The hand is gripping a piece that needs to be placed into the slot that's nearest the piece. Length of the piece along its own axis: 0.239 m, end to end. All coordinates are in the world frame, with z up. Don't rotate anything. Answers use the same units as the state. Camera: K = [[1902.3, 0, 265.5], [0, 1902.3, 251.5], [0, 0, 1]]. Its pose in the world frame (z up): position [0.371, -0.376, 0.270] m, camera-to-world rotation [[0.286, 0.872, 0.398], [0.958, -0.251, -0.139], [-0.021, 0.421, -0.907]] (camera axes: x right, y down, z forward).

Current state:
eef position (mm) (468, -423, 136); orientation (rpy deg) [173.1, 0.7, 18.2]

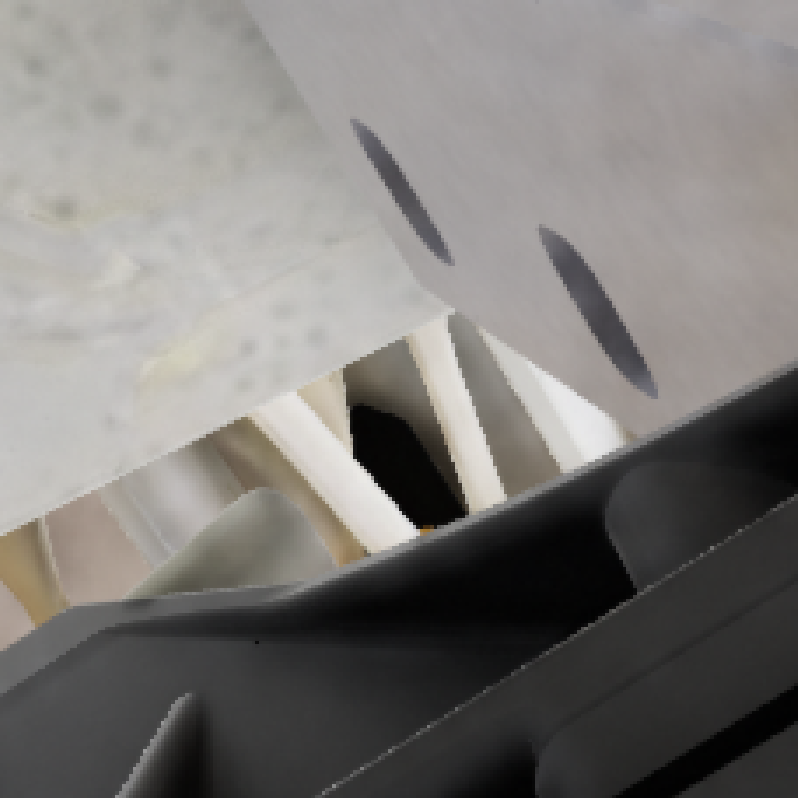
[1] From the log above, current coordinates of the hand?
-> (468, -423, 136)
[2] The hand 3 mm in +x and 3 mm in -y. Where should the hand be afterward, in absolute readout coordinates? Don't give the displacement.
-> (471, -426, 136)
